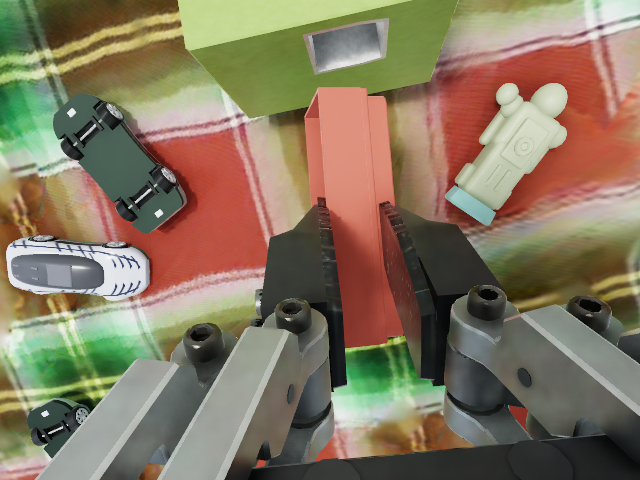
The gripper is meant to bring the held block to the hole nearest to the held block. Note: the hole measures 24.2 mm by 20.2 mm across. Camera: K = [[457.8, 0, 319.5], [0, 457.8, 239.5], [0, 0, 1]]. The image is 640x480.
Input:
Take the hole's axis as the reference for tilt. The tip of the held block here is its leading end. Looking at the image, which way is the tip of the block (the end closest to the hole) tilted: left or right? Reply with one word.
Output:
right
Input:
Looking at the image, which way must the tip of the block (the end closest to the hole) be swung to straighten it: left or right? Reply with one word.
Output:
left
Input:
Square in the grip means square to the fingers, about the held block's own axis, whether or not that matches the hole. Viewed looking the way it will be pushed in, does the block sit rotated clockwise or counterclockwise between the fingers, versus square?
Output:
clockwise
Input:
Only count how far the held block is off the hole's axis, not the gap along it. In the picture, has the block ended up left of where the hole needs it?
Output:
Yes
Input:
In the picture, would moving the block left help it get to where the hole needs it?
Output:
No
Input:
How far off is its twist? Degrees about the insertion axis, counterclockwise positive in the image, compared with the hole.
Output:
-17
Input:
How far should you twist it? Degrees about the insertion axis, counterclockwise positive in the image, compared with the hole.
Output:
+17
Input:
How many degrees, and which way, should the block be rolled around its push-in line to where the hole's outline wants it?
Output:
17° counterclockwise.
